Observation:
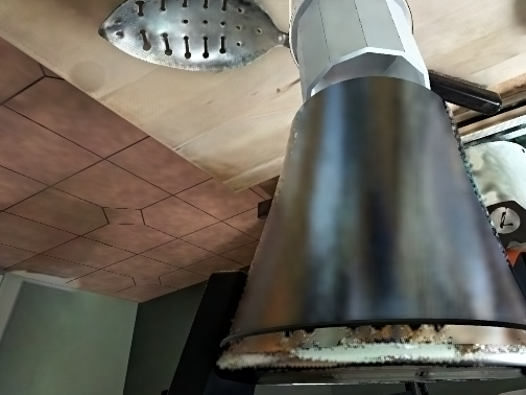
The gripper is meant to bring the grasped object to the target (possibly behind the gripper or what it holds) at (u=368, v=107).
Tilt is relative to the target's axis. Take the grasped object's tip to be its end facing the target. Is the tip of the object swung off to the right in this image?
Yes.
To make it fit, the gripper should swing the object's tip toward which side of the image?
Left
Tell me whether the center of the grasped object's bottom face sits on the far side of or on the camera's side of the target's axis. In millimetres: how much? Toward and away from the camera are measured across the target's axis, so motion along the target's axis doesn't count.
3 mm to the camera's side
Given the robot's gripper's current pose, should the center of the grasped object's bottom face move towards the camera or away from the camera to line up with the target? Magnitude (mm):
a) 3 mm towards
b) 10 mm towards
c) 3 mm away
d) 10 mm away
c
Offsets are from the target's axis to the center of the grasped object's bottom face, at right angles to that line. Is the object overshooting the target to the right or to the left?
left
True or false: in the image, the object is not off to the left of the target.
False
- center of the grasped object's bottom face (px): (373, 144)
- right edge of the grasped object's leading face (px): (456, 132)
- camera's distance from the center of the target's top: 11.2 cm
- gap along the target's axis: 18 mm
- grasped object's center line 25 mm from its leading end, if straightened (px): (391, 217)
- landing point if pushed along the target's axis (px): (362, 102)
